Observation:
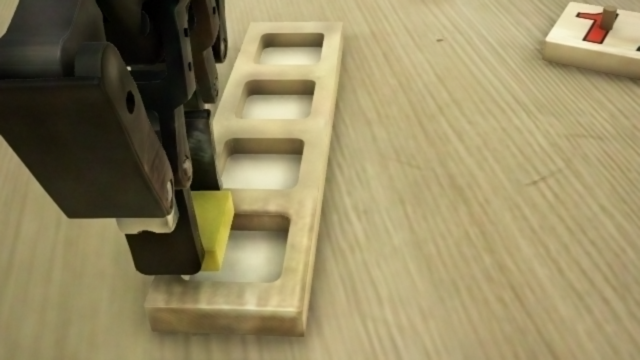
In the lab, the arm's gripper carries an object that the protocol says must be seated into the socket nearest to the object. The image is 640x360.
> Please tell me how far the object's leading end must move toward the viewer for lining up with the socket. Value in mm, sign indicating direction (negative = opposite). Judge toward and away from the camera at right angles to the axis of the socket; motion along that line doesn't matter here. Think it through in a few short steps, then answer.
Bottom at [187, 241], socket at [237, 245]
Gap along the axis ≈ 7.8 mm
Pushed straight in, it lands at [191, 256]
Its miss has a component of 0.8 px toward the viewer
Scale that way ≈ 1.88 px/mm
Offset = 0.8 / 1.88 = 0.4 mm
Final answer: -0.4

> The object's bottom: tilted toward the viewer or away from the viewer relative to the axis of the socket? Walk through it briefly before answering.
If it were straight, the object would be seen about 48° from end-on
It's seen about 50° from end-on
Its top leans 50 - 48 = 2° away from the viewer, so its bottom points toward the viewer
Final answer: toward
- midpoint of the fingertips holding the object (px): [184, 232]
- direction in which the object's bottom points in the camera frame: [0.06, 0.80, 0.60]
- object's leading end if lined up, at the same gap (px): [235, 230]
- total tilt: 2 degrees
